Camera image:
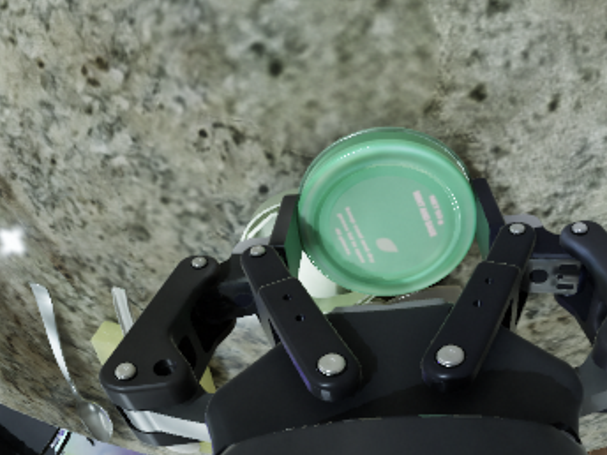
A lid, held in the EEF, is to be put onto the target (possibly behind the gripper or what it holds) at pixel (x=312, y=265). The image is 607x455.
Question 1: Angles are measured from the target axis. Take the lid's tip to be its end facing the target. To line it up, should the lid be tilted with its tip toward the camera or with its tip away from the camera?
Tilt it 2° with its tip toward the camera.

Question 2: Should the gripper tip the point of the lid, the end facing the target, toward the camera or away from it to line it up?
Toward the camera

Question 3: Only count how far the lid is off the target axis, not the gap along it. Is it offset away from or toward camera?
Toward

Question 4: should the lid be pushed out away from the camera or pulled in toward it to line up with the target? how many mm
pushed out away from the camera, 35.5 mm

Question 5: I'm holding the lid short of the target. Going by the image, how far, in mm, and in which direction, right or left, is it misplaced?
28.4 mm, right

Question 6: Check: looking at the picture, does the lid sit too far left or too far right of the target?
Too far right

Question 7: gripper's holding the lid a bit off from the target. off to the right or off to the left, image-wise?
to the right
